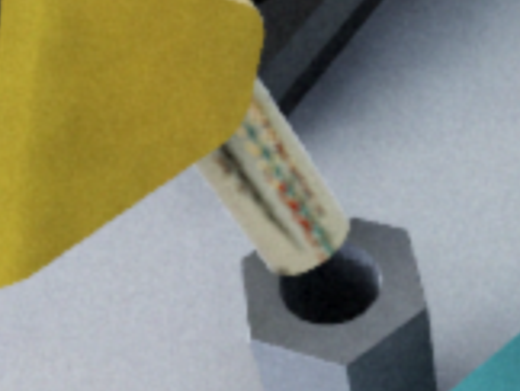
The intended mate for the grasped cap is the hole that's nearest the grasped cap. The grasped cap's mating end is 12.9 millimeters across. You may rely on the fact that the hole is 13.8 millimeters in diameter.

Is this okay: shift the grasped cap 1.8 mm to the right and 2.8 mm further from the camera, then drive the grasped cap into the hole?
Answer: No. That move goes the wrong way. Tilt the grasped cap's back end 19° to the right and 16° nearer to the camera, pivoting on its leading end. Shift the grasped cap 1.8 mm to the right and 2.8 mm nearer to the camera. Then slide it straight in.
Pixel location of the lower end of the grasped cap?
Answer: (307, 240)
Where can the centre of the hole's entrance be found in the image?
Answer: (329, 282)
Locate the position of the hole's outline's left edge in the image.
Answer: (279, 292)
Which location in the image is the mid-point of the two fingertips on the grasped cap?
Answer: (241, 27)
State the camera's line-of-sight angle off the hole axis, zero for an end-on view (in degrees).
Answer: 37
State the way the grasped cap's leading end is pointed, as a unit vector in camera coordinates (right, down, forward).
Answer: [0.52, 0.74, 0.42]
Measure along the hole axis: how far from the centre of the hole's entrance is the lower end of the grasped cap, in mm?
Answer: 6.1 mm
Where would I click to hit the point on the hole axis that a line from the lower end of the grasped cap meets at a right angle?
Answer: (324, 254)
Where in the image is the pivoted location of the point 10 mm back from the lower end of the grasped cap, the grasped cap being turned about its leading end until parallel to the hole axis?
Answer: (296, 191)
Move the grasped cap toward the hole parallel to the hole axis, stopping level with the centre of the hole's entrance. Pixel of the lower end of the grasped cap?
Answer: (313, 268)
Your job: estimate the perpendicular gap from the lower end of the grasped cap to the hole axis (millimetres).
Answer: 3.3
